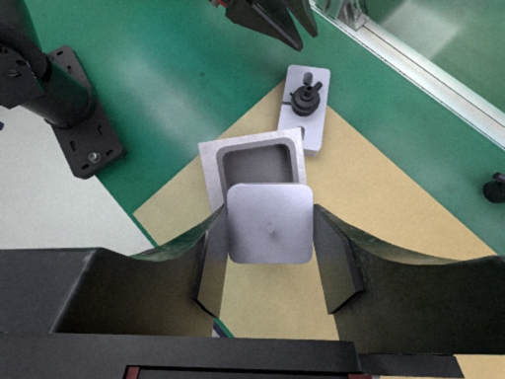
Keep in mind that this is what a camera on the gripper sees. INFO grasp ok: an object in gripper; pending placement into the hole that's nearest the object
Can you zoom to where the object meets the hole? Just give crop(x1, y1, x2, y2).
crop(120, 100, 350, 330)
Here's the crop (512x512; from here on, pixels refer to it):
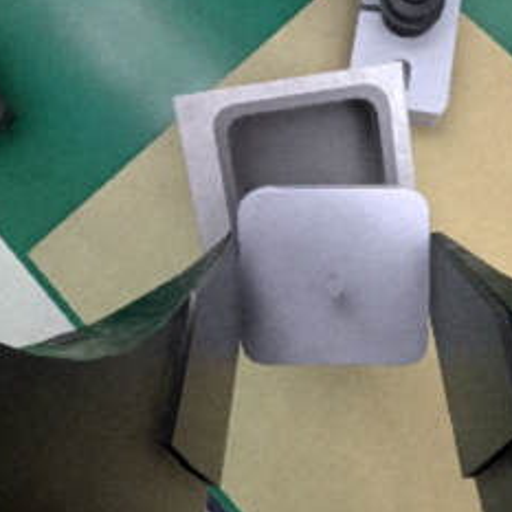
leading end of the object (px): (330, 263)
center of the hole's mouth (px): (309, 177)
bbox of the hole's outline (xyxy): [223, 94, 392, 255]
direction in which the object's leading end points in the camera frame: [0.04, -0.08, 1.00]
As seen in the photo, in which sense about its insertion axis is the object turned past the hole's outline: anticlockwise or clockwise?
clockwise
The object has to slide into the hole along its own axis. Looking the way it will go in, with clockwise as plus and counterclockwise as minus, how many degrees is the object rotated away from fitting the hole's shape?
+8°
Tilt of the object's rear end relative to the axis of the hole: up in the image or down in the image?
up
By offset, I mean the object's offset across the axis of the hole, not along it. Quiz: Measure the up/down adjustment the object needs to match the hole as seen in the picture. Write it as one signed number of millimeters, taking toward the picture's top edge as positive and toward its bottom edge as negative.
+25.2 mm
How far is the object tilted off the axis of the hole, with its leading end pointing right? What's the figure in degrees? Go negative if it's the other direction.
2
